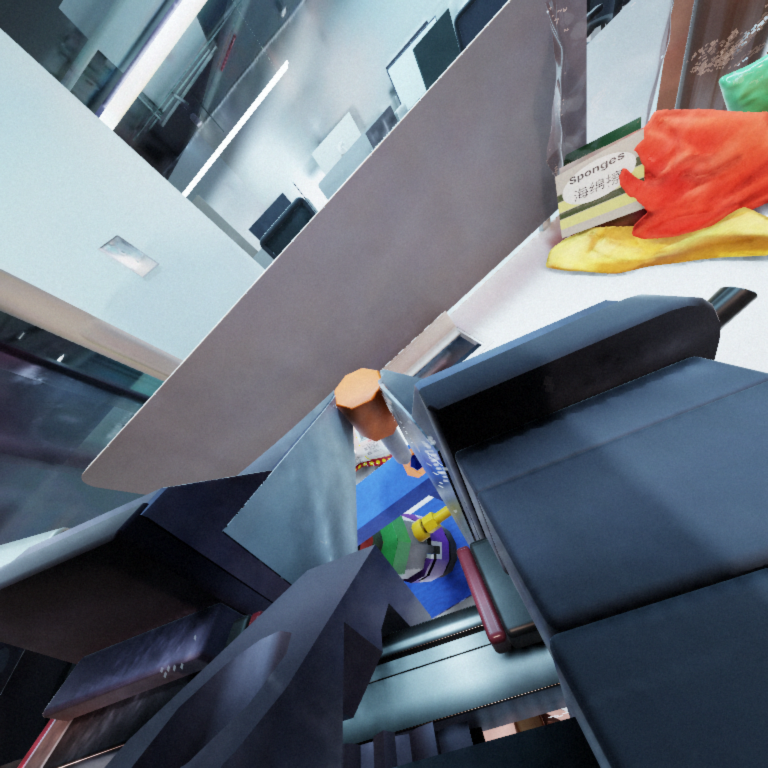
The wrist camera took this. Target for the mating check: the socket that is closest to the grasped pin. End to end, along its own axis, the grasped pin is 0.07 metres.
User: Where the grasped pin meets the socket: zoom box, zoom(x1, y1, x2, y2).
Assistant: zoom(330, 410, 450, 530)
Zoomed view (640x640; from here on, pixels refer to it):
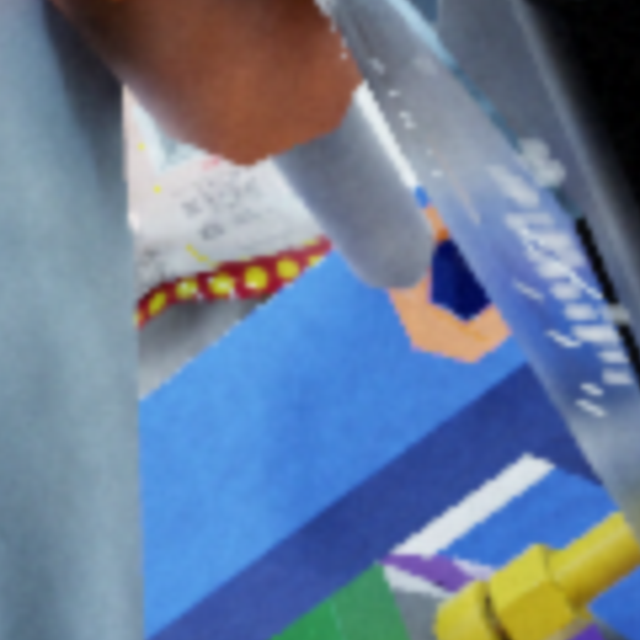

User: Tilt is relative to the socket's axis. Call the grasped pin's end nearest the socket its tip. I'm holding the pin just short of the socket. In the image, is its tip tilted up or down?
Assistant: Down

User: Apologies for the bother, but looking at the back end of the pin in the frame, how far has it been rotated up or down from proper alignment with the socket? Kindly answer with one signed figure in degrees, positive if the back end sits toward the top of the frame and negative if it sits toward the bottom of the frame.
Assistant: +12.3°

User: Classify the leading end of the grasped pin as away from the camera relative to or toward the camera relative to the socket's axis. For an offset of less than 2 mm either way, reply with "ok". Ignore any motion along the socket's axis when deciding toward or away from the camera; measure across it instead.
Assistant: Toward

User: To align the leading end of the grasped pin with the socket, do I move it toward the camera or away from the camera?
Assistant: Away

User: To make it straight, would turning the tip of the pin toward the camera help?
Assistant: Yes

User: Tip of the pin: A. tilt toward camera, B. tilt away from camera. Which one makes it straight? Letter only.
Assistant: A

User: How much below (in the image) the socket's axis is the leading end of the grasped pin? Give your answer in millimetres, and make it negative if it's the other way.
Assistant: 3.0

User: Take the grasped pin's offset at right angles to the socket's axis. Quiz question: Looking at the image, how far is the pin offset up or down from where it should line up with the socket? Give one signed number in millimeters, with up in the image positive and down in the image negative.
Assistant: -3.0 mm
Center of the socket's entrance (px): (463,269)
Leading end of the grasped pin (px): (402,263)
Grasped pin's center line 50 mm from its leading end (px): (243,22)
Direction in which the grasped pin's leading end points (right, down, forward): [0.33, 0.64, 0.70]
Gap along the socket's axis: 25.3 mm
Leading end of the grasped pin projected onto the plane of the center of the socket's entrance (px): (507,323)
